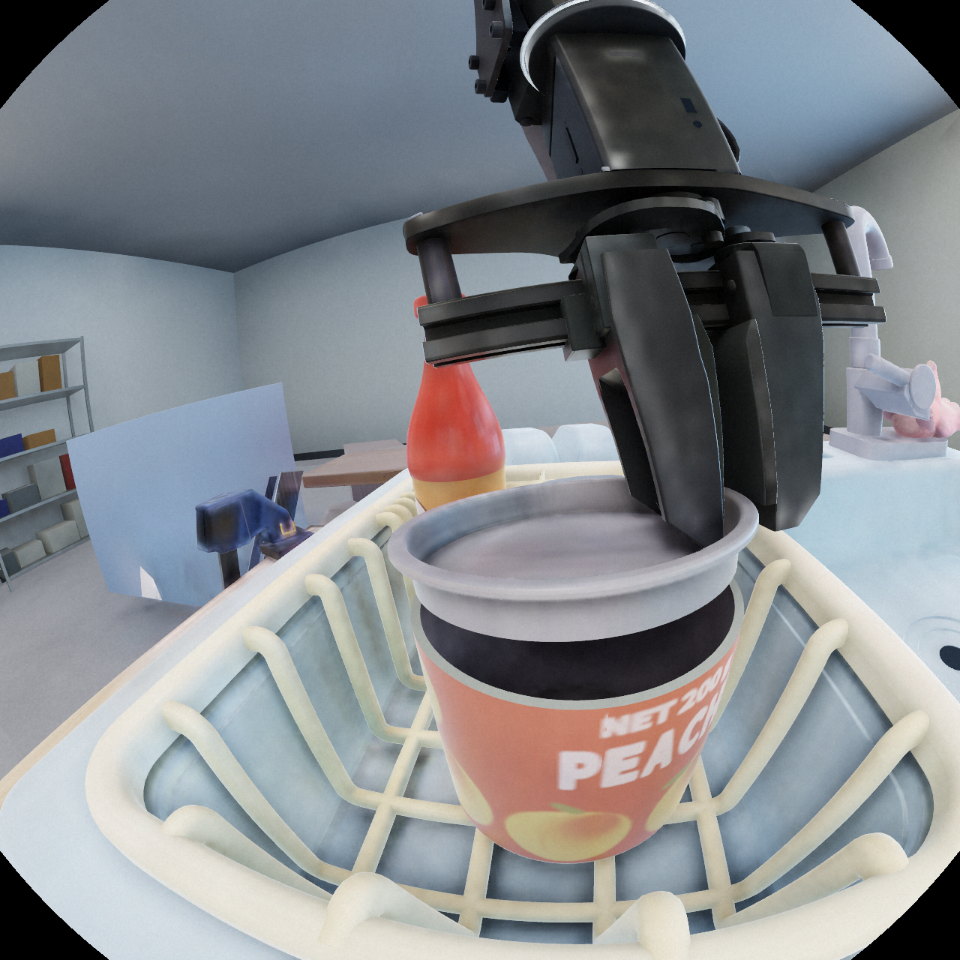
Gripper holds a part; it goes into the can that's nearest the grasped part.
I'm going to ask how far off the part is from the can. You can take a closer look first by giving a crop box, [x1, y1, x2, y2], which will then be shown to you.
[270, 220, 820, 770]
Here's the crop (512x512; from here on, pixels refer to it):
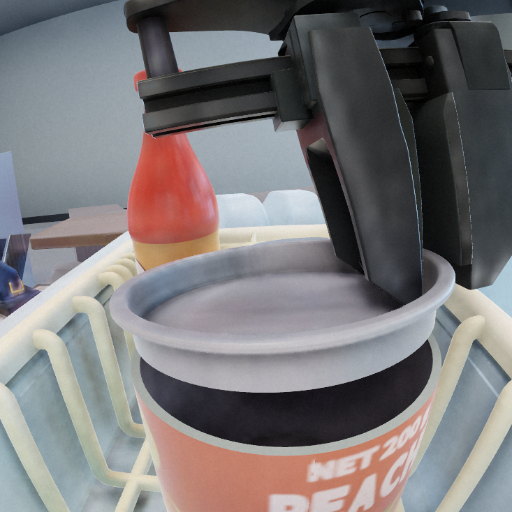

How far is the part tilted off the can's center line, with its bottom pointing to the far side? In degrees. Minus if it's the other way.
-5.6

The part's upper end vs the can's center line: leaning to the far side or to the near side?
far side
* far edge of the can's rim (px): (285, 287)
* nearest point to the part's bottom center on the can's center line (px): (286, 313)
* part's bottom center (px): (283, 313)
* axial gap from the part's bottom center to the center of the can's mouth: 7 mm
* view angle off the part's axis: 69.6°
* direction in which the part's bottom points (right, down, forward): [0.13, 0.98, 0.15]
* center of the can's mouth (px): (286, 343)
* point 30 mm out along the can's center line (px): (281, 196)
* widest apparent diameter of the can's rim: 292 px
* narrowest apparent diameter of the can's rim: 159 px
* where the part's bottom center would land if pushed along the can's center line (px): (284, 343)
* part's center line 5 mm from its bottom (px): (281, 289)
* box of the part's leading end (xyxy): [135, 273, 435, 393]
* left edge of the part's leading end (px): (142, 321)
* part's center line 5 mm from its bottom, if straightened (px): (283, 290)
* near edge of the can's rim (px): (285, 448)

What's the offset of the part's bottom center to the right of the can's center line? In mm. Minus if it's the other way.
0

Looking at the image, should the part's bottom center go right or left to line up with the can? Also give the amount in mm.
0 mm
